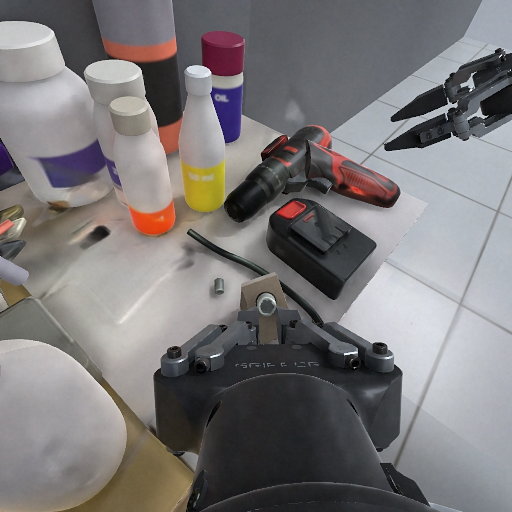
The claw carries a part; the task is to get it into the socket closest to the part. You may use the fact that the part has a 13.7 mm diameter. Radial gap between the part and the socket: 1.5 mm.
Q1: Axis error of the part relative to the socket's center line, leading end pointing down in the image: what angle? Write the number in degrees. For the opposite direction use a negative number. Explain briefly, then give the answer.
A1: Leading end at [266, 301]
10 mm back along its center line: [266, 304]
If it were straight, that would be at [266, 304]
The difference has a component of 0.4 px down in the image
At about 1.35 px/mm, that's 0.4 / 1.35 = 0.3 mm
Its tail end leans asin(0.3 / 10) = 2° that way, so its leading end points up in the image
So: -2
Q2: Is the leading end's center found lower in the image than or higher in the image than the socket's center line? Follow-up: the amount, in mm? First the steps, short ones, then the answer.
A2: Leading end at [266, 301], socket at [266, 302]
Gap along the axis ≈ 8.2 mm
Pushed straight in, it lands at [265, 300]
Its miss has a component of 1.9 px up in the image
Scale that way ≈ 1.26 px/mm
Offset = 1.9 / 1.26 = 1.5 mm
So: 1.5 mm higher
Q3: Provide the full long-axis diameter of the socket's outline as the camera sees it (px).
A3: 21
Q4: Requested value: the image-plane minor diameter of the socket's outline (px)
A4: 21
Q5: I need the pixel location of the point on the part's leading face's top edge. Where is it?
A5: [266, 293]
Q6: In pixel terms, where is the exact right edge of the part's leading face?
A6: [275, 301]
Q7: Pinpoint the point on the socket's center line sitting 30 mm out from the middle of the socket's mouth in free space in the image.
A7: [268, 309]
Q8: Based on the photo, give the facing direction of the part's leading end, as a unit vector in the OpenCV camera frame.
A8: [0.01, -0.06, 1.00]
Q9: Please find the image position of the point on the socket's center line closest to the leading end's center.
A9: [266, 303]
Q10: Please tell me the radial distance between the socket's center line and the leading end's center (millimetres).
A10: 1.6
